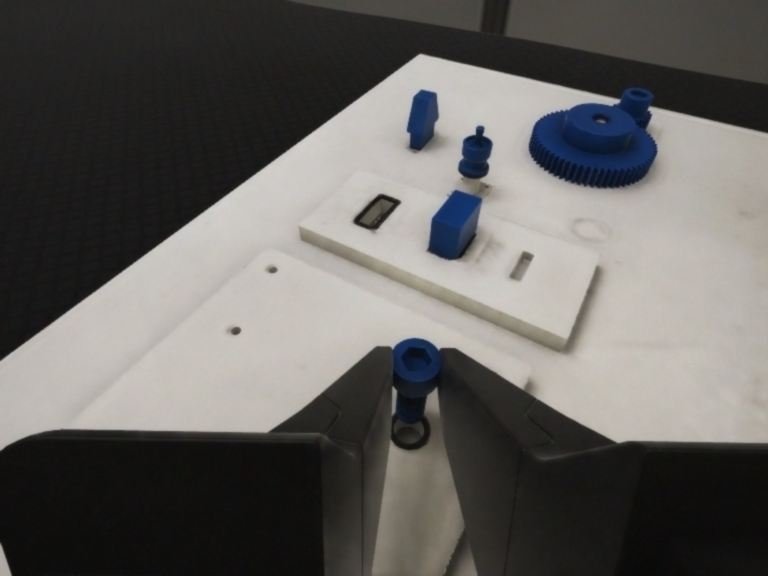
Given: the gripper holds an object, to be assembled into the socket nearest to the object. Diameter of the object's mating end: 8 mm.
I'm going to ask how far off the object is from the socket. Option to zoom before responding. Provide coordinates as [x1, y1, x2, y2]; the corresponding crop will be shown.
[370, 350, 480, 460]
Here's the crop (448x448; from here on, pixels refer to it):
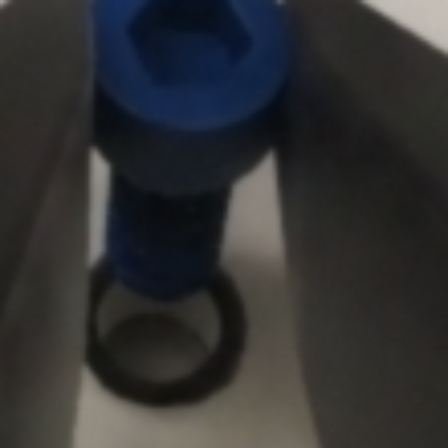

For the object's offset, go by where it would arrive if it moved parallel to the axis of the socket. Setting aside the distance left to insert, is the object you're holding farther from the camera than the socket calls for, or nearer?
Farther

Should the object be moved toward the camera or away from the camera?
toward the camera
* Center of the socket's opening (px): [158, 320]
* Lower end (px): [161, 250]
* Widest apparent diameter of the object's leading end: 116 px
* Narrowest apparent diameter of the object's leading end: 106 px
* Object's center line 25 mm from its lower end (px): [185, 62]
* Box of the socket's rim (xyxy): [96, 262, 220, 380]
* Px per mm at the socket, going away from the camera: 13.5
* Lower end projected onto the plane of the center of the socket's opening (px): [159, 279]
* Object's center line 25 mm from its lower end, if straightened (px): [179, 62]
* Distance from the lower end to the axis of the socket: 3 mm
